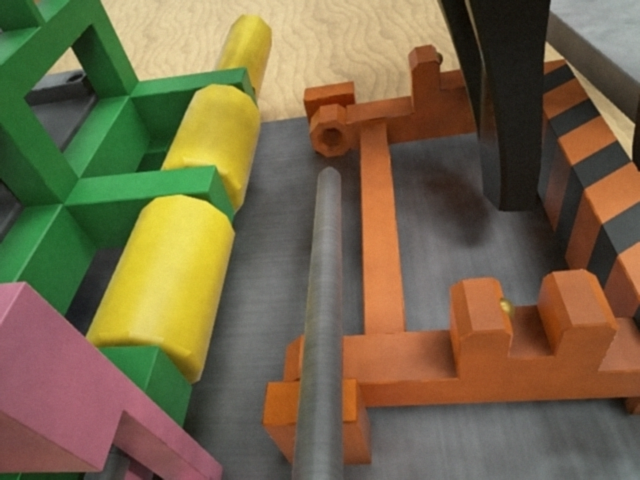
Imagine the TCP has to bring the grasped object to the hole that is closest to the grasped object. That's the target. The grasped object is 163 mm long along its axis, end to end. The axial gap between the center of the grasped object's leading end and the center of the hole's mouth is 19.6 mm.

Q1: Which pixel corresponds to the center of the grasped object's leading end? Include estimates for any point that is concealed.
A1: (329, 170)
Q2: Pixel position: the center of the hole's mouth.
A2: (331, 139)
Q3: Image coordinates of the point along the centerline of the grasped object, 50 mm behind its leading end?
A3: (325, 285)
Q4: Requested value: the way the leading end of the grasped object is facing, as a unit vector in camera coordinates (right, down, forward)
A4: [0.03, -0.54, 0.84]
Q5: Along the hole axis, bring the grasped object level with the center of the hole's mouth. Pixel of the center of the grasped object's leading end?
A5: (331, 129)
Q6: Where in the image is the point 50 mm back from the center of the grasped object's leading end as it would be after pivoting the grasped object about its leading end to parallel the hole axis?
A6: (322, 329)
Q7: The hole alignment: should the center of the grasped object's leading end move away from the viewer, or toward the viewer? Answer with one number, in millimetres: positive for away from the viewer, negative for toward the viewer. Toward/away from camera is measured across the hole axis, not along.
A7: 3.6
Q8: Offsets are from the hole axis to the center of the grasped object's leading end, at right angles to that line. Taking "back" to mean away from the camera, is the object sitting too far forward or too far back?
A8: too far forward
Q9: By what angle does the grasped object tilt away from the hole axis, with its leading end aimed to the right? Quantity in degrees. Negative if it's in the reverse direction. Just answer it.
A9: 0
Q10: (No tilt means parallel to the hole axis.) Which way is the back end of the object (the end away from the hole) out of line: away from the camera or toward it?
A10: Toward it
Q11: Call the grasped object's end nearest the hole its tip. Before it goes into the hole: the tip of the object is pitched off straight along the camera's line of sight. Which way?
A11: Away from the lens
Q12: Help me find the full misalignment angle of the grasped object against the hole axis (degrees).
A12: 15°
